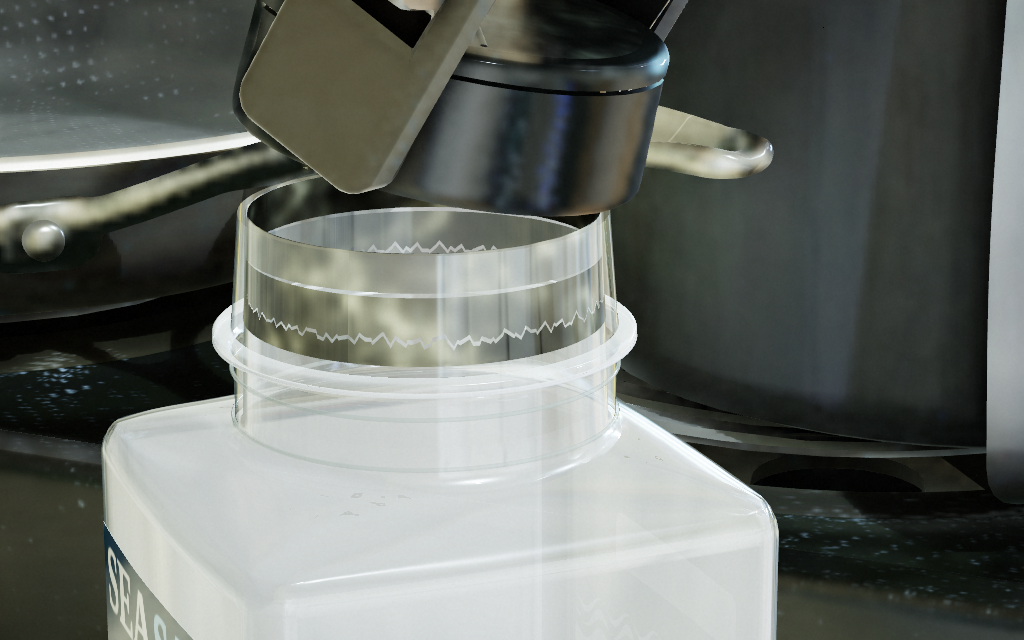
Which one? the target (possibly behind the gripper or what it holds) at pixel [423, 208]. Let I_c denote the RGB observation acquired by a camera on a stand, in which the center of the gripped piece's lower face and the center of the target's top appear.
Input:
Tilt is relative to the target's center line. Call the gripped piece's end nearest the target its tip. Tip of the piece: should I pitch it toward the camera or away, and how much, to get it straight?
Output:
Toward, 2.8°
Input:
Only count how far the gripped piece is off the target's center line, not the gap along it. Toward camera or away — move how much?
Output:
6.5 mm toward the camera.
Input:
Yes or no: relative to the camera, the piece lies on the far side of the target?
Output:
Yes
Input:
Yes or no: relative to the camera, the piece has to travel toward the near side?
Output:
Yes
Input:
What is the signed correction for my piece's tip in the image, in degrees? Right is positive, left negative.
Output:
12.0°
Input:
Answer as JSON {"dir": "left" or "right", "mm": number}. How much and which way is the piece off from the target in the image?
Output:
{"dir": "right", "mm": 1.7}
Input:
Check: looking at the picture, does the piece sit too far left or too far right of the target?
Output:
Too far right
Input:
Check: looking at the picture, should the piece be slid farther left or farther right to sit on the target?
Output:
Farther left
